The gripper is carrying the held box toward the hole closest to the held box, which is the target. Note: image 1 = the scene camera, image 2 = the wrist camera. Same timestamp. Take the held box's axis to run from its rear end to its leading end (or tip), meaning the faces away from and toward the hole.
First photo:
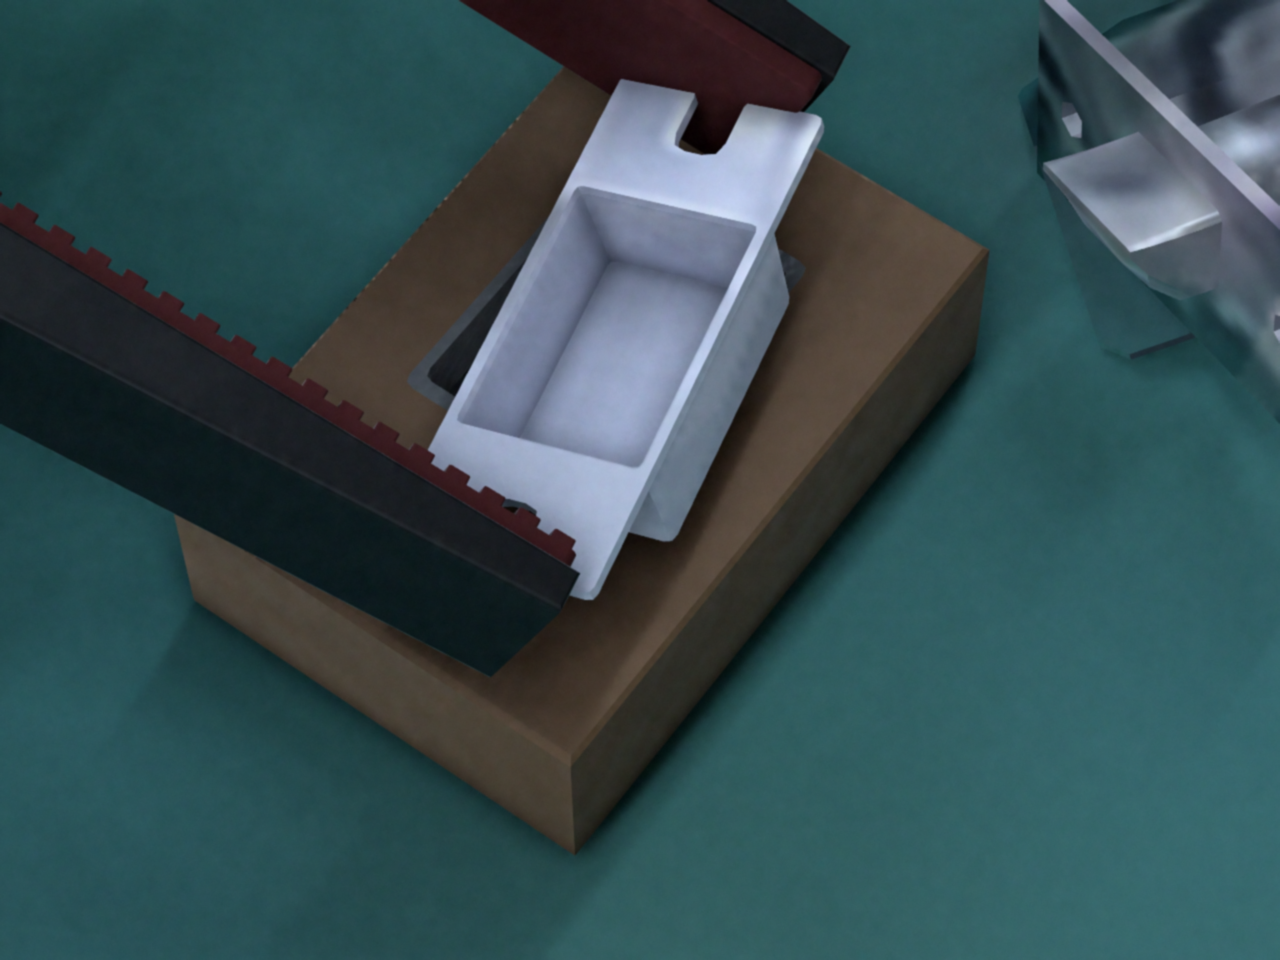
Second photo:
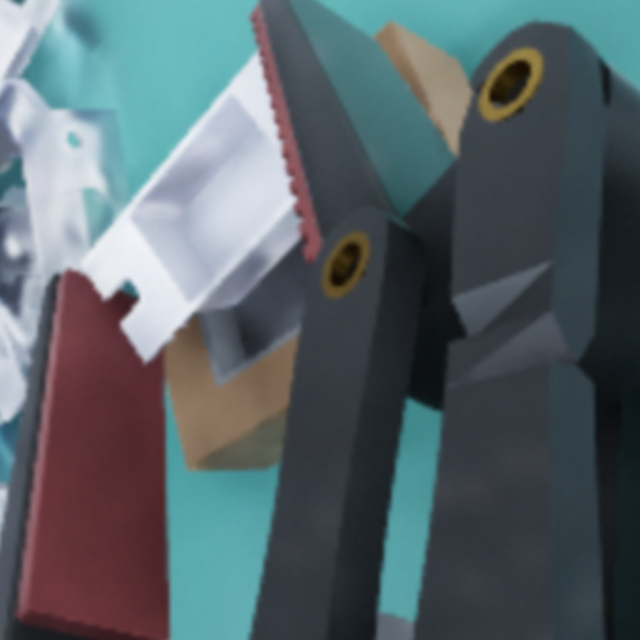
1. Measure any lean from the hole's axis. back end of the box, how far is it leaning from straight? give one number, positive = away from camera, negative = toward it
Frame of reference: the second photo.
-13°

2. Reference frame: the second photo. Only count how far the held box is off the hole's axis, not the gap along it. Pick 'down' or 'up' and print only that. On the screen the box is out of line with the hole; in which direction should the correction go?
down

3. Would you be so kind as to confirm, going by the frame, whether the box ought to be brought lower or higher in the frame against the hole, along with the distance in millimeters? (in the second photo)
Lower, 13 mm

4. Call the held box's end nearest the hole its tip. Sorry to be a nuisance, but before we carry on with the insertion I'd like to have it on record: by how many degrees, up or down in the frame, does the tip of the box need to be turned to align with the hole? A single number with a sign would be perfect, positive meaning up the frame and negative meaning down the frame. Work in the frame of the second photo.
-6°

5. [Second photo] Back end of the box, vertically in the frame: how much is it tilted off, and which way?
6°, down

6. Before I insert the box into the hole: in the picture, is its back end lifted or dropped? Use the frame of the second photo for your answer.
Dropped

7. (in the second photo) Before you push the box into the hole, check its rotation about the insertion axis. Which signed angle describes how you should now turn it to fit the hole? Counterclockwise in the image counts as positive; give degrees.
-12°

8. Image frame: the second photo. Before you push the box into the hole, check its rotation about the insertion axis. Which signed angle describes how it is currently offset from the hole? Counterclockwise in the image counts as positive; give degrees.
+12°

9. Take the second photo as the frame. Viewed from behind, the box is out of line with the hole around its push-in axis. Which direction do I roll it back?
Clockwise
